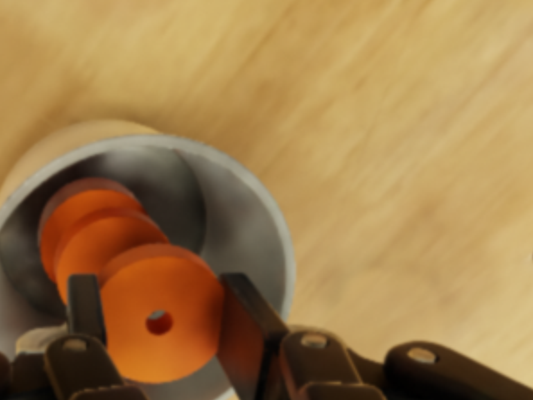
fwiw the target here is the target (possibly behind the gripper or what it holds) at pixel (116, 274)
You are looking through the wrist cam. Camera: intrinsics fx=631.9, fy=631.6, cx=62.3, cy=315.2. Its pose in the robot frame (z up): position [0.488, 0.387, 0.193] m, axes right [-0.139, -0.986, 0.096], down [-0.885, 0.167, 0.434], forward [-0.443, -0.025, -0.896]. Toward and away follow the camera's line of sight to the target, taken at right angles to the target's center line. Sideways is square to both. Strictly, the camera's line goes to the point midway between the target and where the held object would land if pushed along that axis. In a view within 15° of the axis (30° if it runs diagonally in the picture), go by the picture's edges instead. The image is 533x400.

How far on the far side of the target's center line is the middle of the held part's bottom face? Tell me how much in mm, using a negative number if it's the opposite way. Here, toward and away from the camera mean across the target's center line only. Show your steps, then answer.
Leading end at (153, 306), target at (116, 274)
Gap along the axis ≈ 22.0 mm
Pushed straight on, it lands at (137, 276)
Its miss has a component of 10.2 px away from the camera
Scale that way ≈ 3.0 px/mm
Offset = 10.2 / 3.0 = 3.4 mm
Answer: 3.4

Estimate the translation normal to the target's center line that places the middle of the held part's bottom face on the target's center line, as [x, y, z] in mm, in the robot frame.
[1.5, 6.0, 0.0]

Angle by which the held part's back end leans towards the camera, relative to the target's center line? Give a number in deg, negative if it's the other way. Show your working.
If it were straight, the held part would be seen about 28° from end-on
It's seen about 26° from end-on
Its back end leans 28 - 26 = 2° towards the camera, so its leading end points away from the camera
Answer: 2

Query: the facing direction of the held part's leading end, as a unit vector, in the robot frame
[-0.02, -0.07, -1.00]

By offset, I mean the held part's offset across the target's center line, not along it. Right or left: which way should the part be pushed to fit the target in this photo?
It should be pushed to the left.

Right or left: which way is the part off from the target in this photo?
It's off to the right.

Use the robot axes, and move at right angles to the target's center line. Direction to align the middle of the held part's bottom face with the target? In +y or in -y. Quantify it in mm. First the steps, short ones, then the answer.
Move right ≈ -5.2 mm, along [0.32, -0.95, 0.00]
Move away from the camera ≈ -3.4 mm, along [-0.95, -0.32, 0.00]
y: -5.2 × -0.95 + -3.4 × -0.32 = 6.0 mm
Answer: 6.0 mm +y

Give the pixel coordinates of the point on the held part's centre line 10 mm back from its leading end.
(159, 323)

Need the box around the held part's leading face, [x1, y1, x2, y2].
[86, 243, 219, 364]

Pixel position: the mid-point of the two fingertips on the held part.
(154, 305)

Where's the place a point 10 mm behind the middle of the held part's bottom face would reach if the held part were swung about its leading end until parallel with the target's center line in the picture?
(162, 323)
